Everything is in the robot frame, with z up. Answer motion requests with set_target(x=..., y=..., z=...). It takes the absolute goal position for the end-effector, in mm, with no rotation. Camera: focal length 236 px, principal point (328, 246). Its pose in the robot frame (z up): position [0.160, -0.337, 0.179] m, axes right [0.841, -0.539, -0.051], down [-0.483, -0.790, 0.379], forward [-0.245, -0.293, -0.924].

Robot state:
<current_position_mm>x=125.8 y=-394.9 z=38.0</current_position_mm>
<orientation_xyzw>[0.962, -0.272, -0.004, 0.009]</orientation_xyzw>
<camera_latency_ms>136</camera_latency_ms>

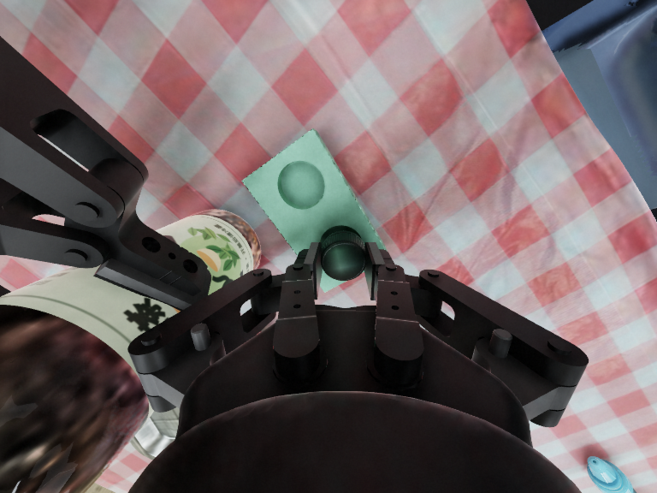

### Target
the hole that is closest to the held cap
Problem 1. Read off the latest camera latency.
136 ms
